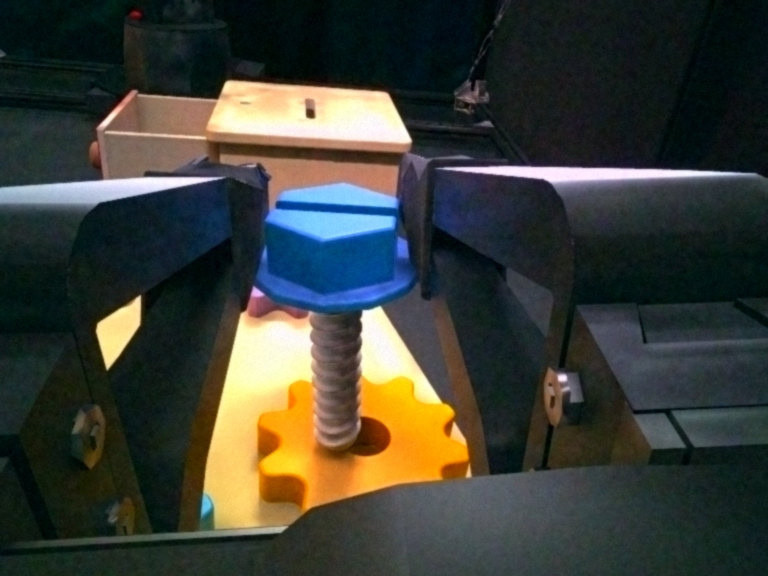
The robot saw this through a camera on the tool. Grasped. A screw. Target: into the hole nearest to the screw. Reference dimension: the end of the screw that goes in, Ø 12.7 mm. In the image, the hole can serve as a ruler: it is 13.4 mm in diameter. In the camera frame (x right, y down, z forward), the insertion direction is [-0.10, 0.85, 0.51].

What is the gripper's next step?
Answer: Tilt the screw's tail end 4 degrees right, pivoting on its bottom. Shift the screw 6.5 mm right and 3.7 mm farther from the camera. Then slide it straight in.

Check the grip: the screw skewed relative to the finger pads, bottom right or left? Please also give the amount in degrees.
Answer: 0 degrees

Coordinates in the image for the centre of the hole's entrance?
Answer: [363, 435]

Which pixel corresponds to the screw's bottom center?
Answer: [337, 434]

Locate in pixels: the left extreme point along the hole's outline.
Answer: [336, 432]

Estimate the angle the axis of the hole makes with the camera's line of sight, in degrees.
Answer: 46 degrees

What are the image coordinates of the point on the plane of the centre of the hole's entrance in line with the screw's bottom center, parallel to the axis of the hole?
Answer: [336, 443]
